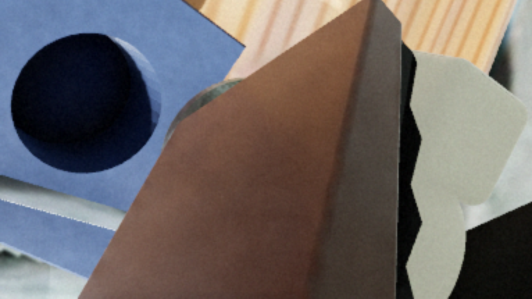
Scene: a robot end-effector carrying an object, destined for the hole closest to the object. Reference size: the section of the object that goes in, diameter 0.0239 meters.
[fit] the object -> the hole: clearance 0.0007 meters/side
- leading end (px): (242, 158)
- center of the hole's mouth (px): (90, 104)
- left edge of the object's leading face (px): (159, 171)
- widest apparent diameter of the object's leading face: 166 px
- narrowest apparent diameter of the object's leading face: 149 px
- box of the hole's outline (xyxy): [11, 33, 161, 173]
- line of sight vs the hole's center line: 16°
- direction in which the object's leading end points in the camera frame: [-0.50, -0.16, 0.85]
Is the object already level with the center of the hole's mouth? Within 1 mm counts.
no
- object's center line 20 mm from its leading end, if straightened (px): (308, 200)
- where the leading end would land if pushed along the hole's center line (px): (168, 111)
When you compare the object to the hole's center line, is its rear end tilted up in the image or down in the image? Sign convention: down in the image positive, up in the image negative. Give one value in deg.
-1
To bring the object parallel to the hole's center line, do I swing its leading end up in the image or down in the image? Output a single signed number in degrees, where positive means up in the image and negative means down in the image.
1
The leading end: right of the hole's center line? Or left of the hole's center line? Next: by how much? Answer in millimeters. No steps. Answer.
13.8 mm right
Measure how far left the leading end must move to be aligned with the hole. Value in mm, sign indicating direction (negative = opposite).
13.8
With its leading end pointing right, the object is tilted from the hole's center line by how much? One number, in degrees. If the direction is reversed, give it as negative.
3
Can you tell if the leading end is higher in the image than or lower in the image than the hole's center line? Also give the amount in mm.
3.0 mm lower
